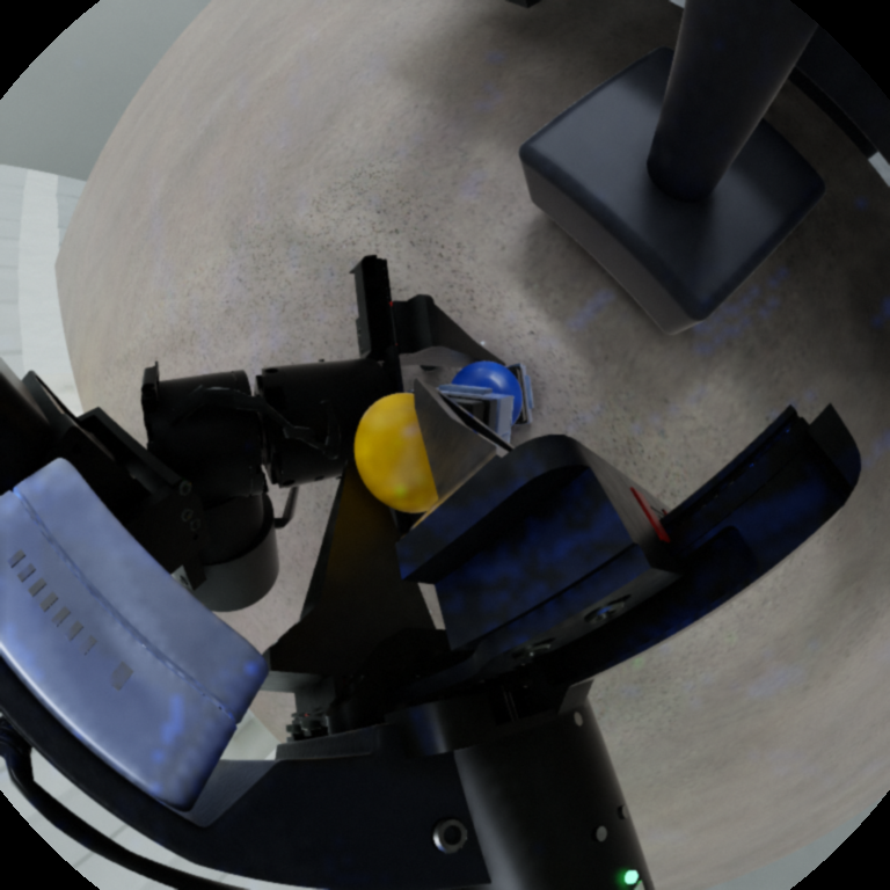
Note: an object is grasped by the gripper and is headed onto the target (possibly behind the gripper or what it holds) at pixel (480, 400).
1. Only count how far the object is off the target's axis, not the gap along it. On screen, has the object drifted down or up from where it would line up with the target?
Down

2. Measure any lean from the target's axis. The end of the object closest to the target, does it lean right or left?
It leans right.

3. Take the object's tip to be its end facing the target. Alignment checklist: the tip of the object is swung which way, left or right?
right

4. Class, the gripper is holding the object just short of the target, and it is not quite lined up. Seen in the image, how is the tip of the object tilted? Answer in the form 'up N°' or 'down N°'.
up 2°
